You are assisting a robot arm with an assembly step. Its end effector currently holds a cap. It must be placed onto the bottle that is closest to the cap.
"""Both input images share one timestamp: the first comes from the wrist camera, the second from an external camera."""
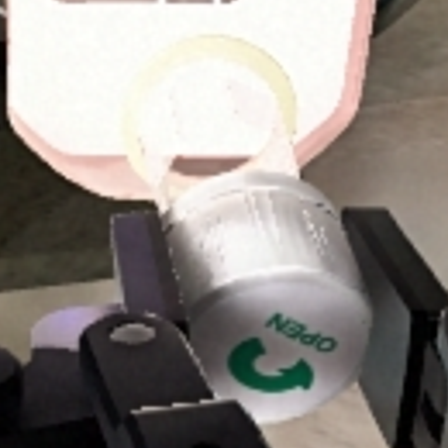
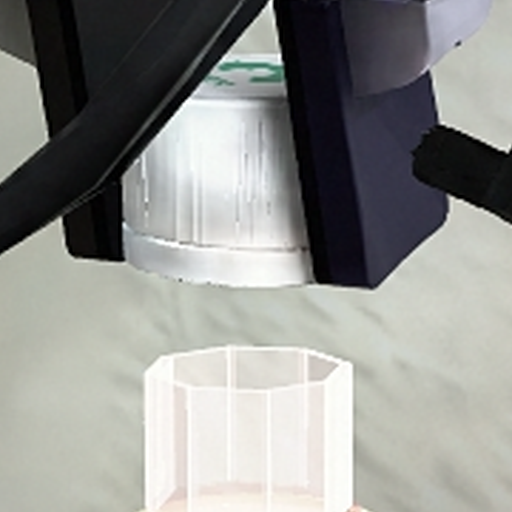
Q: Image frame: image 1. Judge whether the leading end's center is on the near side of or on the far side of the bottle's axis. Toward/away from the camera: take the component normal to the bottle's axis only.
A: Far side
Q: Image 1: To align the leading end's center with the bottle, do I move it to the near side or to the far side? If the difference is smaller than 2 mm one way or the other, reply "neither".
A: Near side
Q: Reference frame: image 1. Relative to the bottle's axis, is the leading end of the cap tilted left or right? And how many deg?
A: Left, 1°
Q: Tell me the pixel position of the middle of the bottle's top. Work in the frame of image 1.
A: (227, 187)
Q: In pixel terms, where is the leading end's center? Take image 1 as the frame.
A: (243, 252)
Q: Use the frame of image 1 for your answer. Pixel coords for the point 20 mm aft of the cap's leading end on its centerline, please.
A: (264, 338)
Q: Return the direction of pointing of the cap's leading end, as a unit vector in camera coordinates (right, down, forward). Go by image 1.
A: [-0.04, -0.57, 0.82]
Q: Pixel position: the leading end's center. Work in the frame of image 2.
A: (254, 262)
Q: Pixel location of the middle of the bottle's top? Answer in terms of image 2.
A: (247, 368)
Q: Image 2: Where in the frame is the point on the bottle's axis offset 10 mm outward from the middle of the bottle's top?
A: (246, 287)
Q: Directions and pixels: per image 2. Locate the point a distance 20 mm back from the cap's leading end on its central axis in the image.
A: (251, 100)
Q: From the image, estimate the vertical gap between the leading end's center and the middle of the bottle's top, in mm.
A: 12.3 mm
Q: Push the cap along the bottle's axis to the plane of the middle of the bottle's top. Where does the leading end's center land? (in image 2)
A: (255, 360)
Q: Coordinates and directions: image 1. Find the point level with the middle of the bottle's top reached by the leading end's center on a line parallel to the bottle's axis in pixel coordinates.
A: (233, 206)
